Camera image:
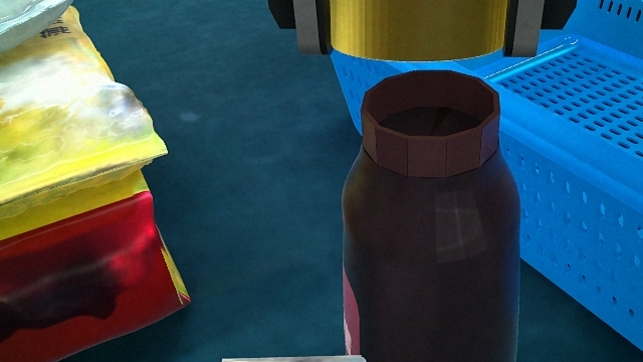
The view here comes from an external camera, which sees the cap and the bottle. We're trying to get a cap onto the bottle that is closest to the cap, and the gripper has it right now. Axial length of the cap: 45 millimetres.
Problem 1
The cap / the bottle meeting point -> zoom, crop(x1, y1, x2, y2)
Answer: crop(300, 0, 570, 270)
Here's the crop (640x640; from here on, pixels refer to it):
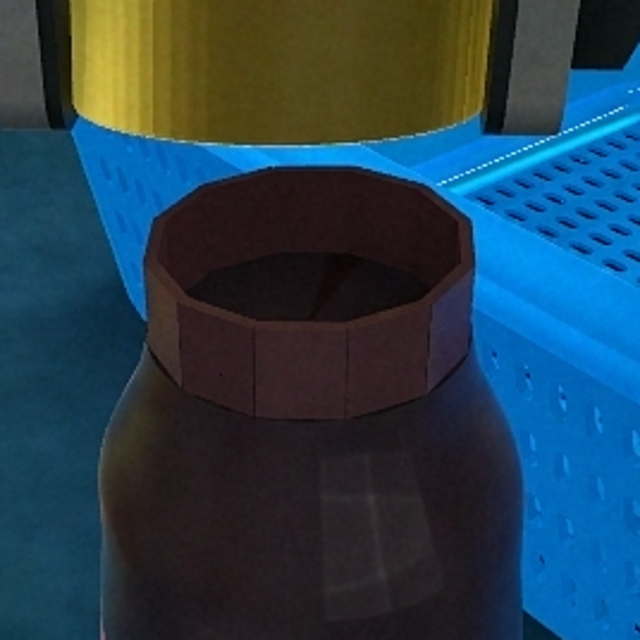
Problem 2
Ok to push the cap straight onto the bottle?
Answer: Not yet. Tilt the cap's back end 14° towards the camera, pivoting on its leading end. Move the cap 3 mm right and 2 mm towards the camera. Then slide it straight on.
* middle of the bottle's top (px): (308, 241)
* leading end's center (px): (275, 101)
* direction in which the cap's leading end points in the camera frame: [0.03, 0.92, 0.40]
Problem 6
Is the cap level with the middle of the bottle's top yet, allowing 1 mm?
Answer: no
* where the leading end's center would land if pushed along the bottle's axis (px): (275, 231)
